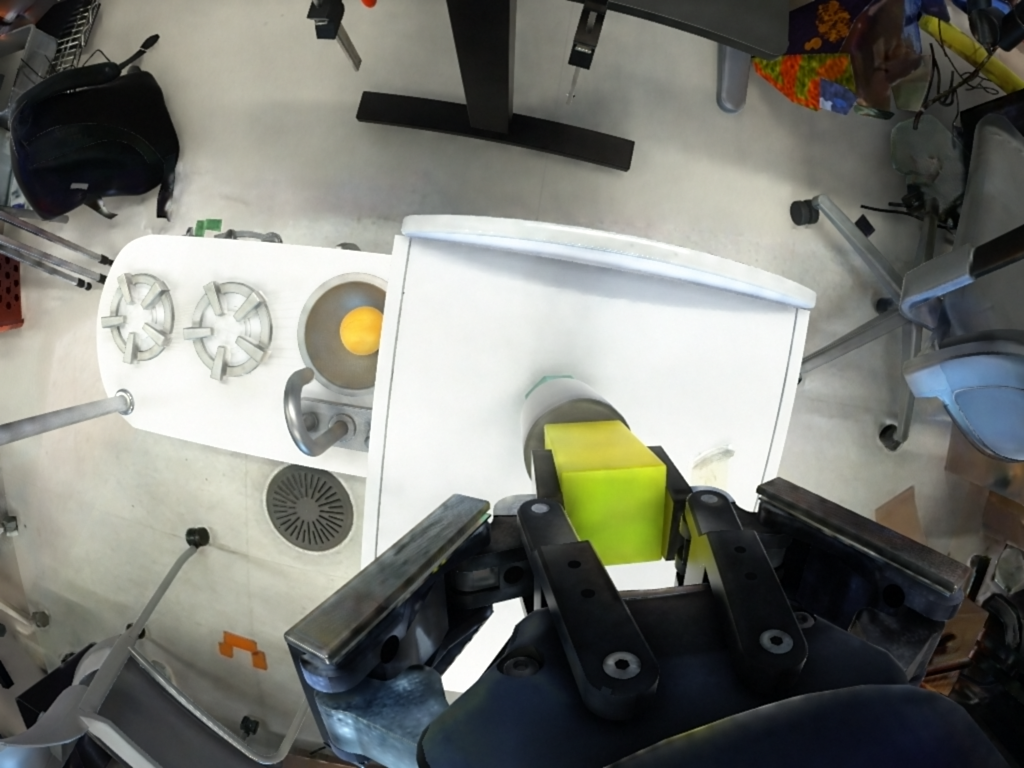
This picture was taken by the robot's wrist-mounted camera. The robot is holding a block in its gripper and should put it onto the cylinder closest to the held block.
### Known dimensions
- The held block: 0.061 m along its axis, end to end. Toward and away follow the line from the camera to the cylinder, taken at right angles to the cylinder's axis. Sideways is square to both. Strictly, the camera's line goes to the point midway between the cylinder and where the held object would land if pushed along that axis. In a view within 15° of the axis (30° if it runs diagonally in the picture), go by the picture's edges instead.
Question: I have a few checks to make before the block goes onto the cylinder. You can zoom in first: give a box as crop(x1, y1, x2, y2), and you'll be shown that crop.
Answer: crop(480, 390, 690, 600)
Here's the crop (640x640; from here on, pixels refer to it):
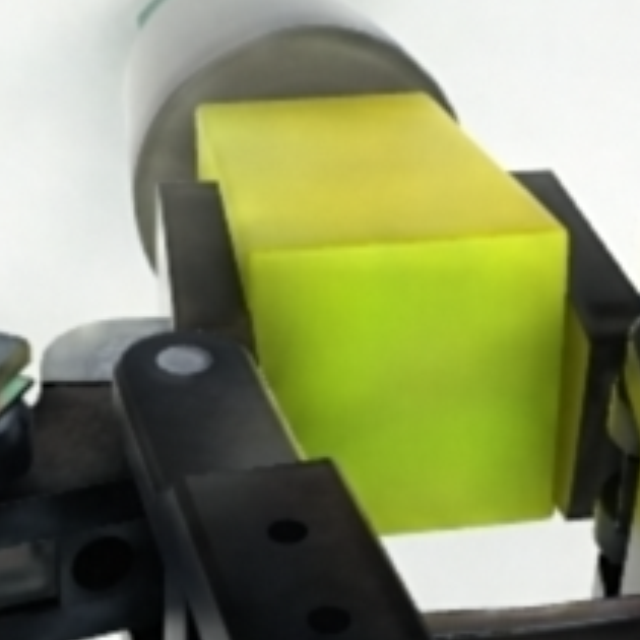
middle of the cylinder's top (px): [307, 198]
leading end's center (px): [314, 211]
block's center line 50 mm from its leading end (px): [389, 353]
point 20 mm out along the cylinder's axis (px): [331, 246]
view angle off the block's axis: 18°
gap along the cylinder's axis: 0 mm
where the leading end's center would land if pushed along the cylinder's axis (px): [314, 210]

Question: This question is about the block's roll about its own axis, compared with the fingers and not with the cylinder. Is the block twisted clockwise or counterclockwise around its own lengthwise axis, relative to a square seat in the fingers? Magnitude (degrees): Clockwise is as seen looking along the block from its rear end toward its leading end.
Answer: counterclockwise, 1°

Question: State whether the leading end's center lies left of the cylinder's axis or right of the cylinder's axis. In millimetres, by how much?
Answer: 0 mm

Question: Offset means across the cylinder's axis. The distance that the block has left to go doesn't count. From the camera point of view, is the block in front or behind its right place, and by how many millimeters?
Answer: Behind, 2 mm

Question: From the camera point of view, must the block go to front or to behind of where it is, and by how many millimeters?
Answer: To front, 2 mm

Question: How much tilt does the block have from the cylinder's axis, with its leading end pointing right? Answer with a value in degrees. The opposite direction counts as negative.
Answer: 0
